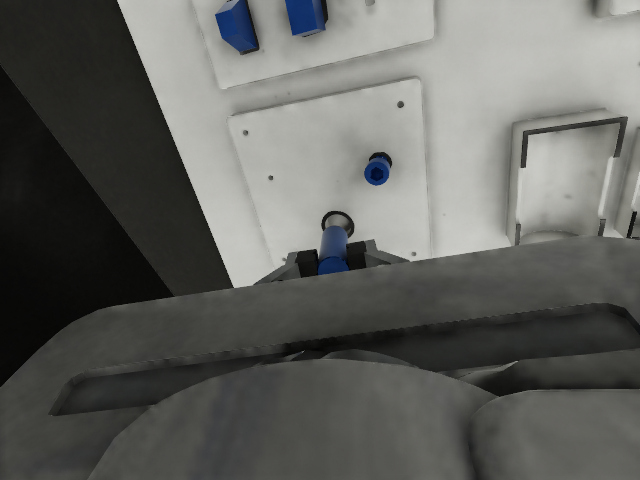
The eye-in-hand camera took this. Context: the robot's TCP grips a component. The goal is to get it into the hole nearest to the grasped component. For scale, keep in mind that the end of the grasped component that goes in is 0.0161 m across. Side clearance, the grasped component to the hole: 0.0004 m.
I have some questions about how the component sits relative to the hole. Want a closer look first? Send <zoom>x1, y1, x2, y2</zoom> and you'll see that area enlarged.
<zoom>270, 180, 390, 300</zoom>
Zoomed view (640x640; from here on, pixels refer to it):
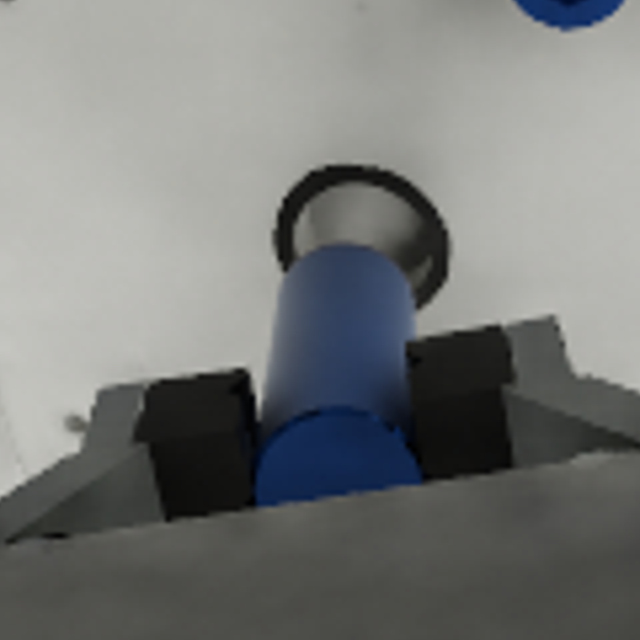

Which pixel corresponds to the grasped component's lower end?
[344, 306]

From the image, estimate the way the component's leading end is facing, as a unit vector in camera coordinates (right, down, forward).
[0.06, -0.33, 0.94]

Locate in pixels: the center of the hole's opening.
[362, 247]

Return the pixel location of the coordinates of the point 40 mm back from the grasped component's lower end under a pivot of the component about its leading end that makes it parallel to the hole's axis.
[258, 507]

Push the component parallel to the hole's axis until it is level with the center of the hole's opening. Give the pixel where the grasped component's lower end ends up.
[363, 263]

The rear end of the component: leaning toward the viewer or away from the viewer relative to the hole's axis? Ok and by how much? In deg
toward, 15°

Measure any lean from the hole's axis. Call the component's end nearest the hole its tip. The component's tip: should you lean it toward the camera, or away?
toward

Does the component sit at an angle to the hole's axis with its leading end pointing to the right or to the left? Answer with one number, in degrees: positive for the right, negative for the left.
-7

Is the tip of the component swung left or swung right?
It's swung left.

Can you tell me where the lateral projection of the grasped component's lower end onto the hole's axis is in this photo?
[343, 289]

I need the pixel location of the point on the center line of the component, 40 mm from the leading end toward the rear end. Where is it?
[339, 441]

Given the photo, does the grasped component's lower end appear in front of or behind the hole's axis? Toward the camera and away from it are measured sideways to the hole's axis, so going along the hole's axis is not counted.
behind

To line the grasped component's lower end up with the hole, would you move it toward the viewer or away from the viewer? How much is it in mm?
toward, 2.1 mm
